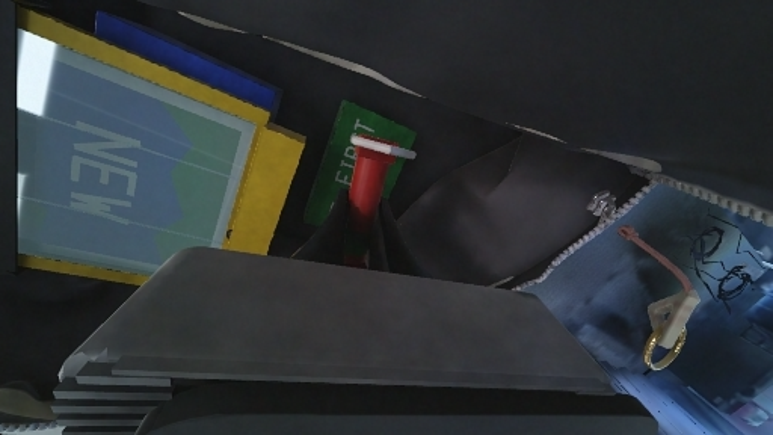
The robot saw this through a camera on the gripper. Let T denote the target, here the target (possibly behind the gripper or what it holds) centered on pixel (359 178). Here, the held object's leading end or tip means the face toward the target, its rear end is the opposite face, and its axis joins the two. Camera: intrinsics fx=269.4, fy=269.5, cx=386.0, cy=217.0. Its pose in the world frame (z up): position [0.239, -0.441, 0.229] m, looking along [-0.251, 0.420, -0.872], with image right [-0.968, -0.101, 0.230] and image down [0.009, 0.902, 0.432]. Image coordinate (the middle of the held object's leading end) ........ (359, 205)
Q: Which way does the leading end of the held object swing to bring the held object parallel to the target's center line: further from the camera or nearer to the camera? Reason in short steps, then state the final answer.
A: Leading end at (359, 205)
50 mm back along its center line: (368, 232)
If it were straight, that would be at (373, 244)
The difference has a component of 12.8 px nearer to the camera
At about 1.7 px/mm, that's 12.8 / 1.7 = 7.5 mm
Its rear end leans asin(7.5 / 50) = 9° that way, so its leading end points further from the camera
Answer: Nearer
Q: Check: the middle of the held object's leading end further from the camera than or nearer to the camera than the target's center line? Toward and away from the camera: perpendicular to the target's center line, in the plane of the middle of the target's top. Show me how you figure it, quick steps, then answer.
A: Leading end at (359, 205), target at (359, 178)
Gap along the axis ≈ 36.6 mm
Pushed straight on, it lands at (352, 187)
Its miss has a component of 5.7 px further from the camera
Scale that way ≈ 1.22 px/mm
Offset = 5.7 / 1.22 = 4.7 mm
Answer: Further
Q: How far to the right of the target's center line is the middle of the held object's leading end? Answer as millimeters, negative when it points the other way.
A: -7.2
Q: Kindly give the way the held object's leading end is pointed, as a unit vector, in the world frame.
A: [-0.06, 0.14, -0.99]
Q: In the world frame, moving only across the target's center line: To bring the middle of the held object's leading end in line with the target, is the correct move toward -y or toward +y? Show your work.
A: Move to the right ≈ 7.2 mm, along [-0.91, -0.41, 0.00]
Move further from the camera ≈ -4.7 mm, along [-0.41, 0.91, 0.00]
y: 7.2 × -0.41 + -4.7 × 0.91 = -7.2 mm
Answer: -y
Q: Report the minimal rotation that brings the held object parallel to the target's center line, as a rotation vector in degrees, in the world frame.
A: [-8, -4, 0]
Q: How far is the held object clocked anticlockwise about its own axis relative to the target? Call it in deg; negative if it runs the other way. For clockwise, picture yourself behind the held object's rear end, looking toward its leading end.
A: 8
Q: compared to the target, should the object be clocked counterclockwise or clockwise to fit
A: clockwise
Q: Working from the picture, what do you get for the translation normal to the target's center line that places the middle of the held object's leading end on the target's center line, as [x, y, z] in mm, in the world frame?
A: [-4.6, -7.2, 0.0]
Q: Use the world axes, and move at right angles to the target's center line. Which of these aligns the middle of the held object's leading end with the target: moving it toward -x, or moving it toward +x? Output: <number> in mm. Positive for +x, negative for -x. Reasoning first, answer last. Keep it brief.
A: Move to the right ≈ 7.2 mm, along [-0.91, -0.41, 0.00]
Move further from the camera ≈ -4.7 mm, along [-0.41, 0.91, 0.00]
x: 7.2 × -0.91 + -4.7 × -0.41 = -4.6 mm
Answer: -4.6
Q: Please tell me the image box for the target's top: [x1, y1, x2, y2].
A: [302, 99, 418, 240]
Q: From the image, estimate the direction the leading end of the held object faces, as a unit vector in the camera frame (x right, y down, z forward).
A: [-0.18, -0.30, 0.94]
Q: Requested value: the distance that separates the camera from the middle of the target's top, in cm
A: 21.3 cm
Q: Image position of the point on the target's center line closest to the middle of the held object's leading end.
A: (367, 195)
